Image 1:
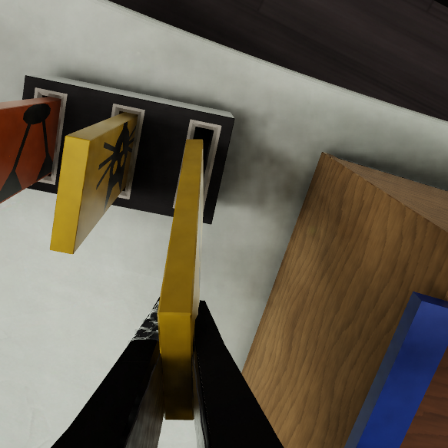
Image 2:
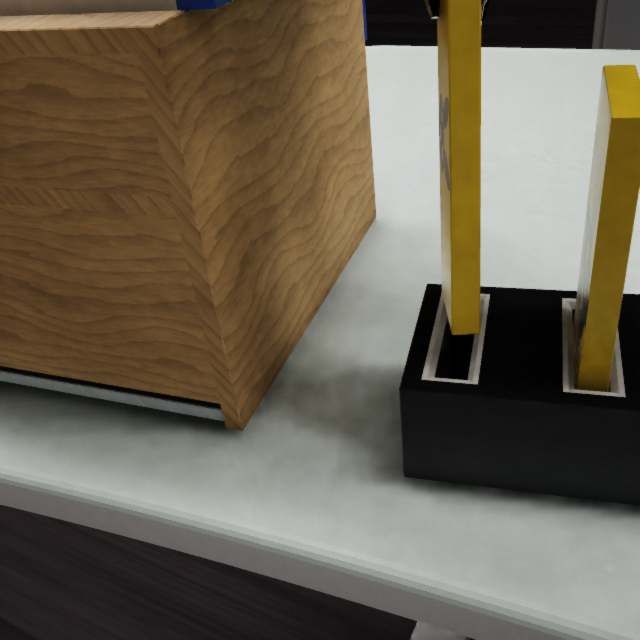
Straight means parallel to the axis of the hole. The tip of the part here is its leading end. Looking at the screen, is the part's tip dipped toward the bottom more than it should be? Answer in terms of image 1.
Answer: No

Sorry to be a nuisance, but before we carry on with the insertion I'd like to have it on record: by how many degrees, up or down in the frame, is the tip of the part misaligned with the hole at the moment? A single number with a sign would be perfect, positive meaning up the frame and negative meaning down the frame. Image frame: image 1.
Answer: +13.5°

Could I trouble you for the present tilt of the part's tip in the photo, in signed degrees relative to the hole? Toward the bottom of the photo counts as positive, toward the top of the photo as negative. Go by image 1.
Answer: -13.5°

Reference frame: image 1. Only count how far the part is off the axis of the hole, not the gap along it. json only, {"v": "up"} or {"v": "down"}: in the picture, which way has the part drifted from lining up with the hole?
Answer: {"v": "down"}

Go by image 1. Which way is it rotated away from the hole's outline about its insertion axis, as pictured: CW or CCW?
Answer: CCW

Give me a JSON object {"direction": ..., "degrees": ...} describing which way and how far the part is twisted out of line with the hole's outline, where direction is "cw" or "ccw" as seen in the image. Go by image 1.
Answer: {"direction": "ccw", "degrees": 11.4}

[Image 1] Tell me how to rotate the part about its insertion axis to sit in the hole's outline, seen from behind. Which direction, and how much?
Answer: Clockwise, 11.4 degrees
